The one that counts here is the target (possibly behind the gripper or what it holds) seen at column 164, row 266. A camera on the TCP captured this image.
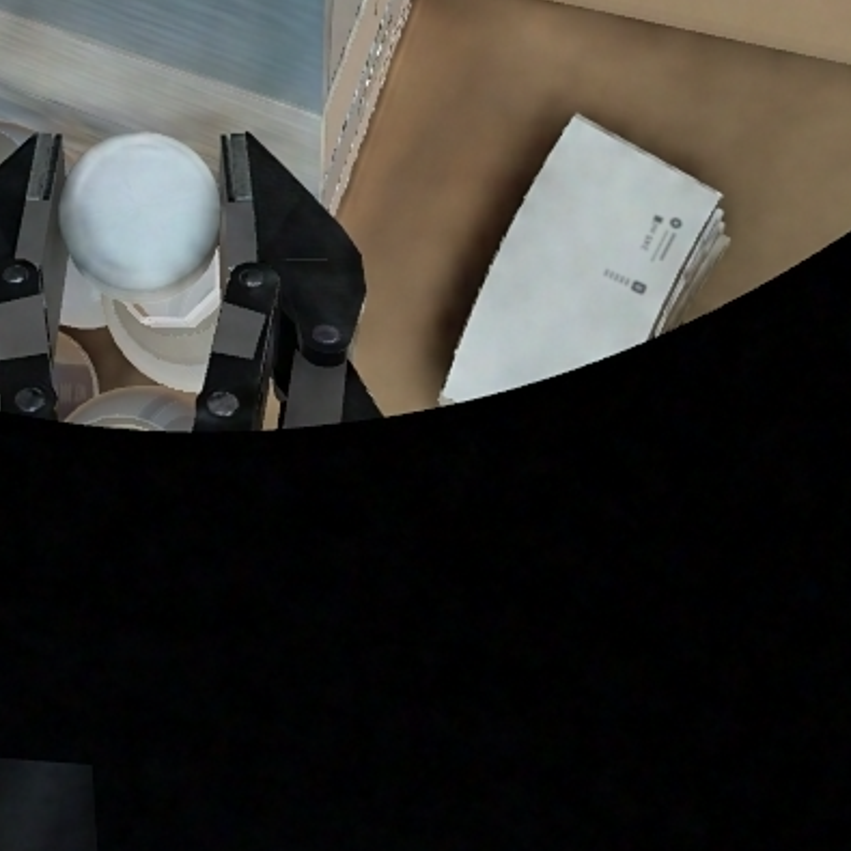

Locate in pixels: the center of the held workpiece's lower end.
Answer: (142, 226)
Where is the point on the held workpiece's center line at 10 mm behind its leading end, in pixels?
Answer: (140, 215)
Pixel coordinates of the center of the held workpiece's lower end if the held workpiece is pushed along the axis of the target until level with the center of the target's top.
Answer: (156, 239)
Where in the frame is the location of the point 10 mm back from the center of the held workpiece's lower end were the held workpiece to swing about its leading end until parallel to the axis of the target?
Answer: (133, 218)
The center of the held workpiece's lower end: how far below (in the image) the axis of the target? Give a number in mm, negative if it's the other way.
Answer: -6.2
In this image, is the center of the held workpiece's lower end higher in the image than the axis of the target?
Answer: Yes
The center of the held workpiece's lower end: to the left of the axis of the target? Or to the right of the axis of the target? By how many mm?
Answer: 1.8 mm left
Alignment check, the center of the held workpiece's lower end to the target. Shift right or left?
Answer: Right
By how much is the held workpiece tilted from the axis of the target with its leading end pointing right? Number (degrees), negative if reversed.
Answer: -8
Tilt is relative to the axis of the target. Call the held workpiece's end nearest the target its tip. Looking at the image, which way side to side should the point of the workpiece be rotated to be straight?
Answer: Right
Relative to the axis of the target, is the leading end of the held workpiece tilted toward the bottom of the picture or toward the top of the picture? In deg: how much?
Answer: 3° down
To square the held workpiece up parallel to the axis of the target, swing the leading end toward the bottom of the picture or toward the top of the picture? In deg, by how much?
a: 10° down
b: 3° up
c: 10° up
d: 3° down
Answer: b
